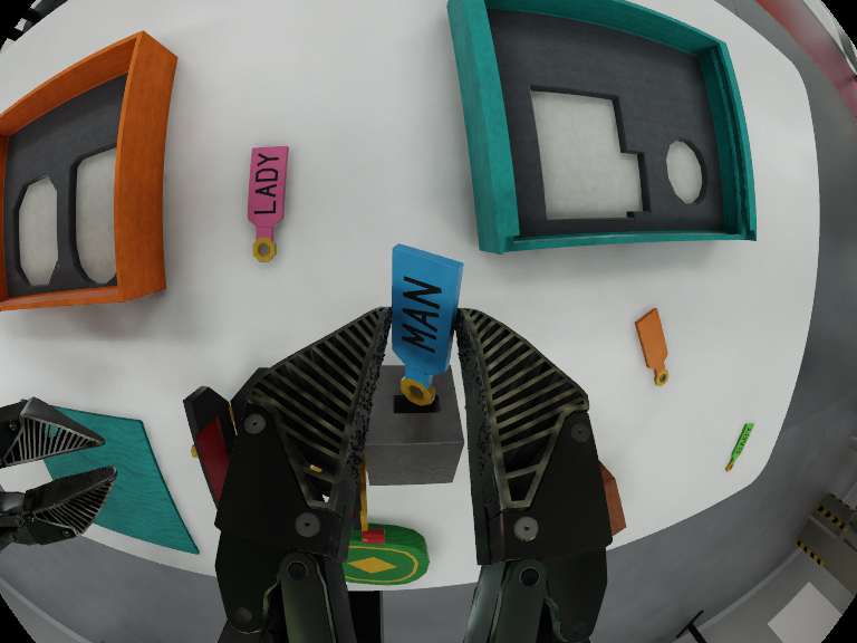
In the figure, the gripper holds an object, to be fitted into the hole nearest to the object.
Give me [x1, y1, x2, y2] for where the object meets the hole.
[330, 300, 480, 450]
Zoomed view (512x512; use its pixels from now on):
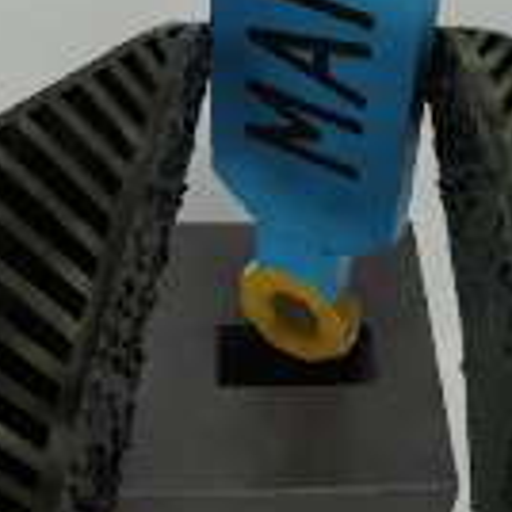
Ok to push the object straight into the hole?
No. Twist the object 33° counterclockwise, as seen from its rear end. Then push it straight in.
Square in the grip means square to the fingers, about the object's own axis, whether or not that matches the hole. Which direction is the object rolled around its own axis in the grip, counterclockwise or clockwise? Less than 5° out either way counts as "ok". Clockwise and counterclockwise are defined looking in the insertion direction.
Clockwise
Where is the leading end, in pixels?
[296, 343]
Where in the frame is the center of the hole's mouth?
[293, 354]
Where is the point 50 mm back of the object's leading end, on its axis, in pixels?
[320, 6]
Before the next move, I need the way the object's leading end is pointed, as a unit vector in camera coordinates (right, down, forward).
[-0.06, 0.78, 0.63]
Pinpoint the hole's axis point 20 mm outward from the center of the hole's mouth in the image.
[301, 244]
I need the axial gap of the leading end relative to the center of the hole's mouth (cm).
0.15 cm
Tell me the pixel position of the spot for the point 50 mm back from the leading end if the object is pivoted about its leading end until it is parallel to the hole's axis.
[322, 9]
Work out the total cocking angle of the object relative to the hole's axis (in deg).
1°
